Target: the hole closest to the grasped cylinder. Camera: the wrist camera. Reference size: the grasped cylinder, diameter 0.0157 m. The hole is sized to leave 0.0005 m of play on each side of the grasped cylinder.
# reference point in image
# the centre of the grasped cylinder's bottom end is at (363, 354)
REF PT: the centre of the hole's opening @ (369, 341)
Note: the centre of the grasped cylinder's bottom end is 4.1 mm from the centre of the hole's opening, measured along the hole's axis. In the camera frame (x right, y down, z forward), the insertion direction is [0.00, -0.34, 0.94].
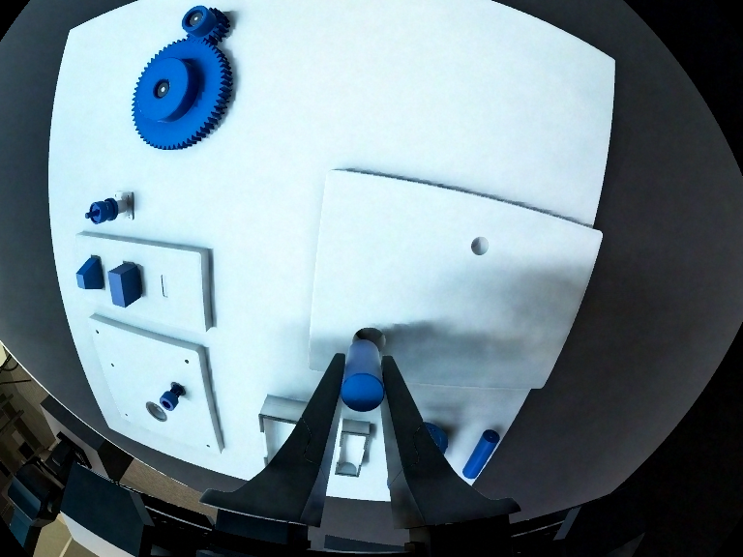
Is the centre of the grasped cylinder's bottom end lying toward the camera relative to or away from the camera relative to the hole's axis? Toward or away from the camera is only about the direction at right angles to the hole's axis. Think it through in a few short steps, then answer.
Leading end at (363, 354), hole at (369, 341)
Gap along the axis ≈ 4.1 mm
Pushed straight in, it lands at (363, 349)
Its miss has a component of 8.0 px away from the camera
Scale that way ≈ 1.61 px/mm
Offset = 8.0 / 1.61 = 5.0 mm
Answer: Away
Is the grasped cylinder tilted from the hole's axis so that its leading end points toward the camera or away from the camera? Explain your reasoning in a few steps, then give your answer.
If it were straight, the grasped cylinder would be seen about 34° from end-on
It's seen about 17° from end-on
Its back end leans 34 - 17 = 17° toward the camera, so its leading end points away from the camera
Answer: Away
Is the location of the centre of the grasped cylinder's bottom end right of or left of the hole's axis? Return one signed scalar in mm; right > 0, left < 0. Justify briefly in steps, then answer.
Leading end at (363, 354), hole at (369, 341)
Gap along the axis ≈ 4.1 mm
Pushed straight in, it lands at (363, 349)
Its miss has a component of 5.3 px left
Scale that way ≈ 1.93 px/mm
Offset = 5.3 / 1.93 = 2.7 mm
Answer: -2.7
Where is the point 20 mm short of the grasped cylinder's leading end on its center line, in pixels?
(363, 366)
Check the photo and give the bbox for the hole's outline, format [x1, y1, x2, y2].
[352, 327, 385, 355]
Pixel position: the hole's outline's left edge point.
(352, 341)
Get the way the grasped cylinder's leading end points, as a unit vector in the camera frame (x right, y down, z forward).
[-0.02, -0.05, 1.00]
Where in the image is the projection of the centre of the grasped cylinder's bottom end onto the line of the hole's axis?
(369, 346)
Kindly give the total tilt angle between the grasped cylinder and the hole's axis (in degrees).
17°
